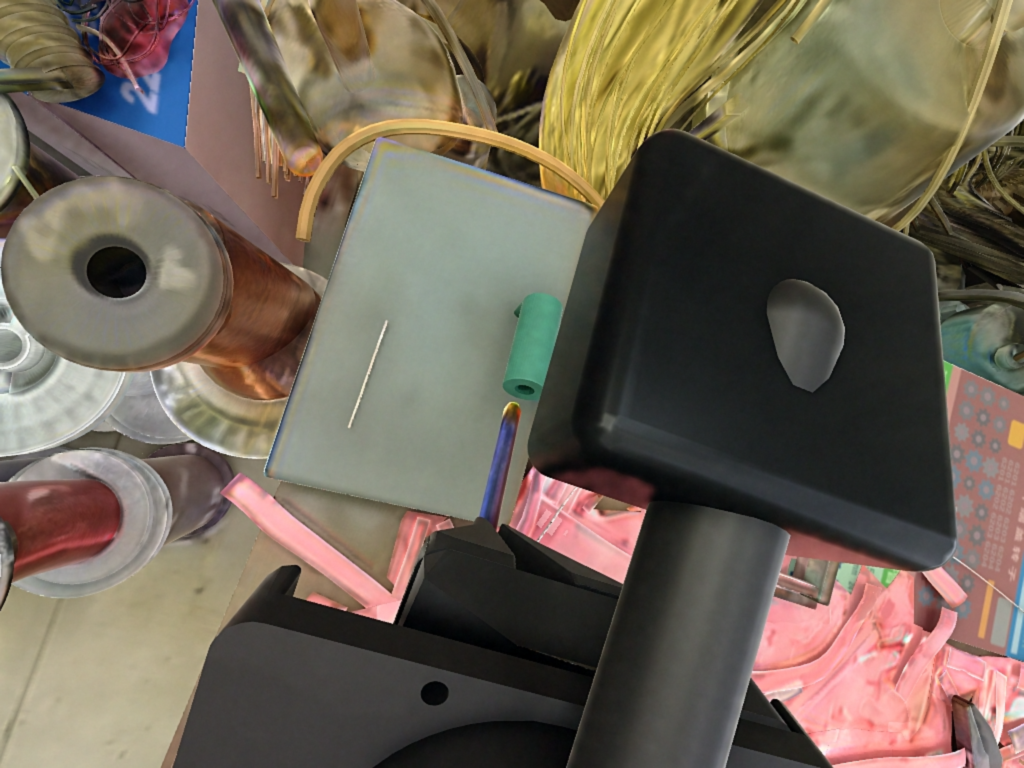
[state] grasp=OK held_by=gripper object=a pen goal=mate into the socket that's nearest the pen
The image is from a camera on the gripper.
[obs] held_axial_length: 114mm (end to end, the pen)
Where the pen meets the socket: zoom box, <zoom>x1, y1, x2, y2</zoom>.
<zoom>450, 360, 560, 470</zoom>
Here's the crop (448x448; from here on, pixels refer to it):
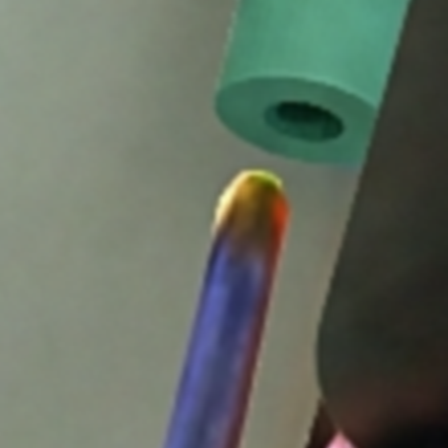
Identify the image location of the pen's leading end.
[260, 182]
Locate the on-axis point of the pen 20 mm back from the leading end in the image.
[228, 326]
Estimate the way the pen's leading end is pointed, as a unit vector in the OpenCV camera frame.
[0.19, -0.80, 0.57]
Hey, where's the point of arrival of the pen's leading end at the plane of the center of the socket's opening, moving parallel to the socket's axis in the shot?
[272, 129]
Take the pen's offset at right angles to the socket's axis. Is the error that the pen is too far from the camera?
Yes
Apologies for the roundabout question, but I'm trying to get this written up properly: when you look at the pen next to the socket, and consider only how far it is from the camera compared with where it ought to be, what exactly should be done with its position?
Move it closer to the camera
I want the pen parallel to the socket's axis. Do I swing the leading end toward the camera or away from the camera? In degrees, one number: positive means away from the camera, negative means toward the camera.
-8
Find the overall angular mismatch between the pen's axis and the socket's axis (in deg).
8
